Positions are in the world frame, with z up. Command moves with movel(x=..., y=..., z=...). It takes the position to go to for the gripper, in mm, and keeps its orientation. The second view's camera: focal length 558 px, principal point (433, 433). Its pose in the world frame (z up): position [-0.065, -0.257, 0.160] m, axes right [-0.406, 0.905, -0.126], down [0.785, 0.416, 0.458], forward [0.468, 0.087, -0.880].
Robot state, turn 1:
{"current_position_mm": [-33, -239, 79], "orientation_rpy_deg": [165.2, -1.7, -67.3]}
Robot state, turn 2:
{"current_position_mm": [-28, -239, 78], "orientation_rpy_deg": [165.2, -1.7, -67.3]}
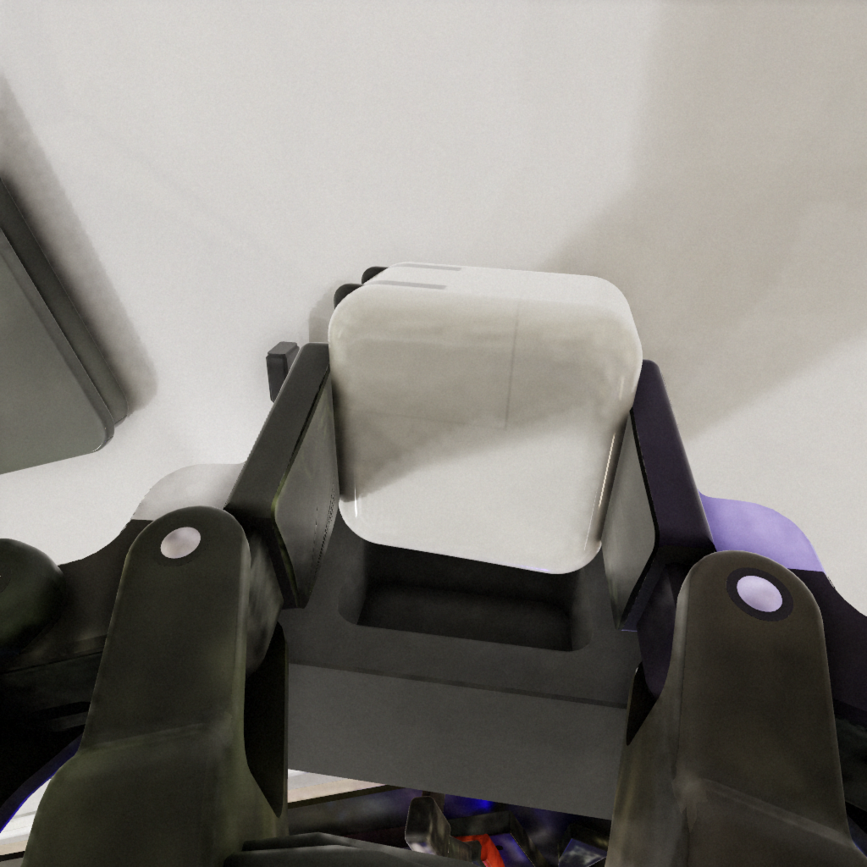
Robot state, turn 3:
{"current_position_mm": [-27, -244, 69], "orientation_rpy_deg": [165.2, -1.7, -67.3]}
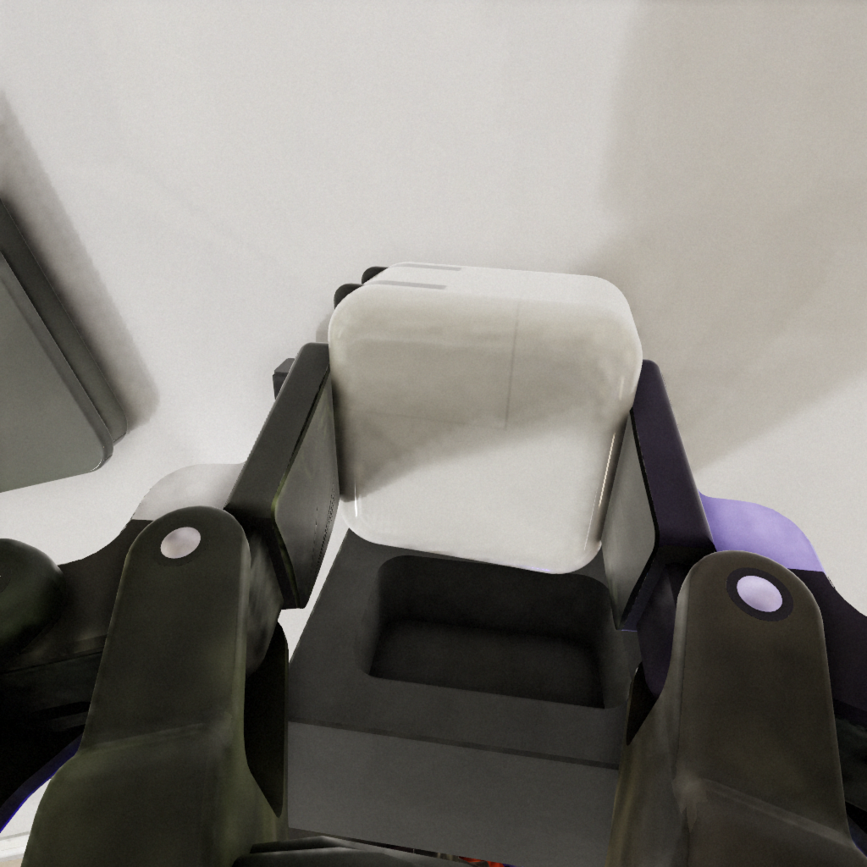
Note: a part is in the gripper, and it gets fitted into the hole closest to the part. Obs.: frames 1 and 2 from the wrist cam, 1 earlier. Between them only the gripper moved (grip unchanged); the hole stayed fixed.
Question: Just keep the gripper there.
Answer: movel(x=-27, y=-244, z=69)
